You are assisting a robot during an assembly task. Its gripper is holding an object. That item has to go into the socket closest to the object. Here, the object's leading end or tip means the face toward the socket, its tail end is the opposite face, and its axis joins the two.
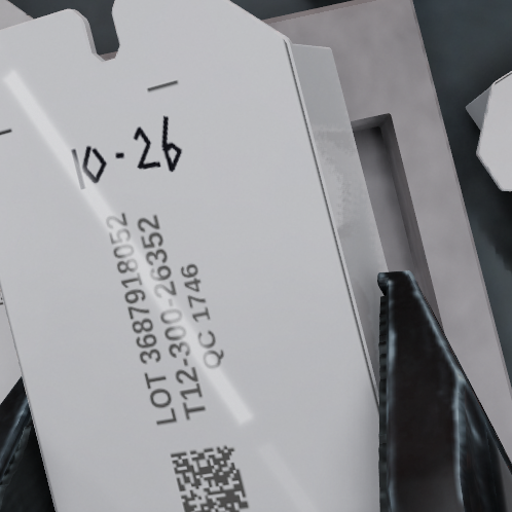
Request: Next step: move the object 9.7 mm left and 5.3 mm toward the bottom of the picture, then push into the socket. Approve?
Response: Not yet. That move goes the wrong way. Tilt the object's tail end 14 degrees right and 12 degrees toward the top of the picture, pivoting on its leading end. Move the object 9.7 mm right and 5.3 mm toward the bottom of the picture. Then push it straight in.

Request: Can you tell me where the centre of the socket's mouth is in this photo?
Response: [311, 330]

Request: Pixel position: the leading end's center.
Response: [249, 308]

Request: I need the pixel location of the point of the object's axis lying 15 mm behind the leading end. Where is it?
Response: [216, 341]

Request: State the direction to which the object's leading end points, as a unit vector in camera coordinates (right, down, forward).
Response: [0.27, -0.05, 0.96]

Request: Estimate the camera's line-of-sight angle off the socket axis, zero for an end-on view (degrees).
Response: 5

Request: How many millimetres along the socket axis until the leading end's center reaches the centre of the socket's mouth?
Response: Can't tell exactly from nearly end-on: about 18 to 34 mm. A side view would help.

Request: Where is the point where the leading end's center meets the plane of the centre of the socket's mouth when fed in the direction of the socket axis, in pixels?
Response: [254, 298]
